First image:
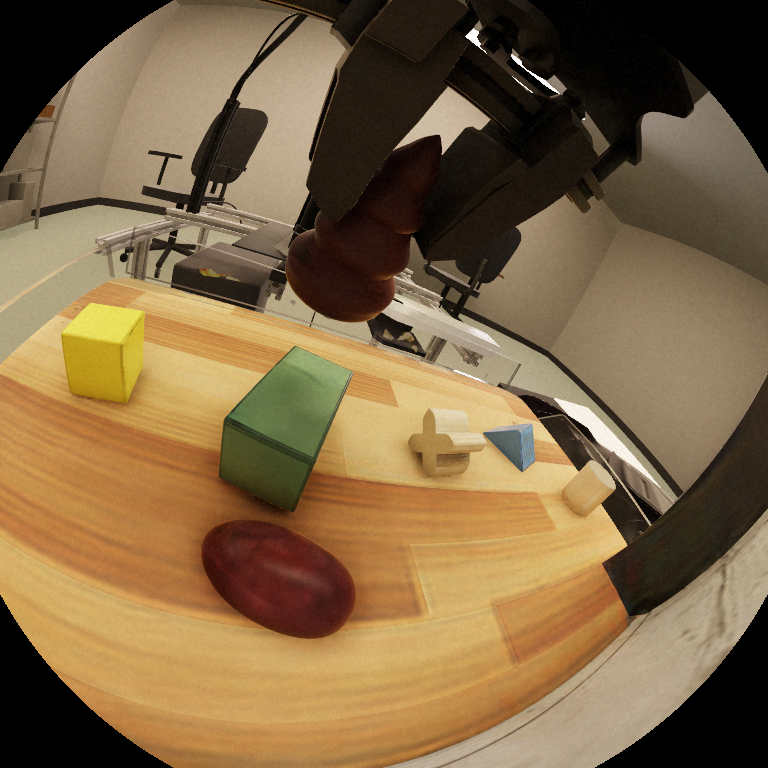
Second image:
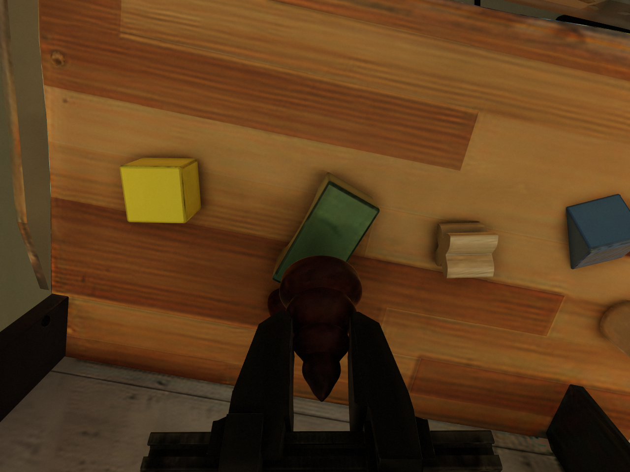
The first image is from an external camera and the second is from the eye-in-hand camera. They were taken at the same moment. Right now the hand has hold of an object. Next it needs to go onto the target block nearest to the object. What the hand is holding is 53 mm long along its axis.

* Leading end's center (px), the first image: x=332, y=286
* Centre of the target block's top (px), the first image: x=301, y=389
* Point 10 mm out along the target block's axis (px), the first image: x=309, y=366
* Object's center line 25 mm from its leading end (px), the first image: x=374, y=221
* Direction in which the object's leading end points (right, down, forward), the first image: [-0.52, 0.48, 0.71]
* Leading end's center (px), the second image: x=320, y=277
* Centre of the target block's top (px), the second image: x=324, y=246
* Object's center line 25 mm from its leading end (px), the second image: x=321, y=328
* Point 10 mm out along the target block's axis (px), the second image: x=324, y=253
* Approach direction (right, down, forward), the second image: [0.01, -0.32, 0.95]
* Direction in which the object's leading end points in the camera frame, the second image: [0.00, -0.68, 0.73]
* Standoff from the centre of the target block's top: 39 mm
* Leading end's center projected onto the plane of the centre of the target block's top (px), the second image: x=320, y=245
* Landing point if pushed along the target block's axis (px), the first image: x=295, y=388

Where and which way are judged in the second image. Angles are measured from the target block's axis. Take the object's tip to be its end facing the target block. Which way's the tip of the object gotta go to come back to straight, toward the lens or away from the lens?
Away

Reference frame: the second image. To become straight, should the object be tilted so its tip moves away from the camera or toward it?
It should be tilted so its tip moves away from the camera.

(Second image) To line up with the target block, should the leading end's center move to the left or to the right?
Right

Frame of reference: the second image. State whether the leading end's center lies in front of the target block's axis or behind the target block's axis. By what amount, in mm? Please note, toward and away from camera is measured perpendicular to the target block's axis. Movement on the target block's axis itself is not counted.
0 mm

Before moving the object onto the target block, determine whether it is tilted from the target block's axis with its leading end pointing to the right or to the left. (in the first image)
Left
